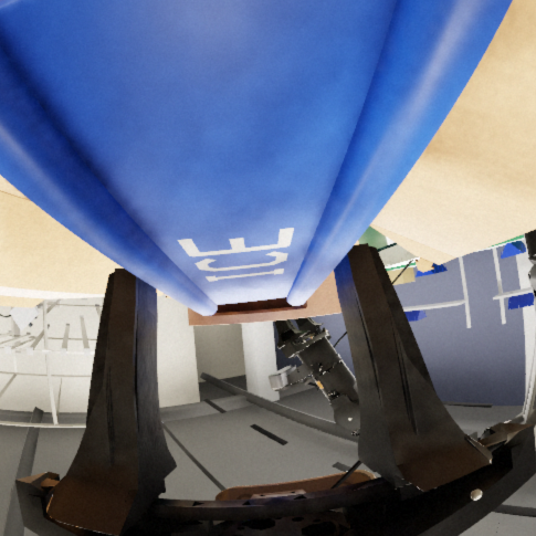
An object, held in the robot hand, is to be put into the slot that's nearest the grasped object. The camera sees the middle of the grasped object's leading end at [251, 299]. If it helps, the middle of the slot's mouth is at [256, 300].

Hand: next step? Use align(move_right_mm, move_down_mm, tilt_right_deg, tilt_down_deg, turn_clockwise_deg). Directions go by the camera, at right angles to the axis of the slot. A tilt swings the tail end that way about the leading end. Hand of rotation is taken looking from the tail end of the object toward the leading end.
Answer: align(2.7, 0.8, 2, 9, 2)
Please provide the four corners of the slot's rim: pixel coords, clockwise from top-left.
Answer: [204, 290], [305, 282], [307, 308], [206, 316]
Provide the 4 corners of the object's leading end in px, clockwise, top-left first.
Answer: [199, 292], [300, 280], [304, 304], [201, 315]
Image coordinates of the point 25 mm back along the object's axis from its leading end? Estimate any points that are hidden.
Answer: [249, 292]
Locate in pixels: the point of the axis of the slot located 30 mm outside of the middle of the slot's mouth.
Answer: [256, 301]
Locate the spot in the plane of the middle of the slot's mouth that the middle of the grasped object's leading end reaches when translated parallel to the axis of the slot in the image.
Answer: [251, 299]
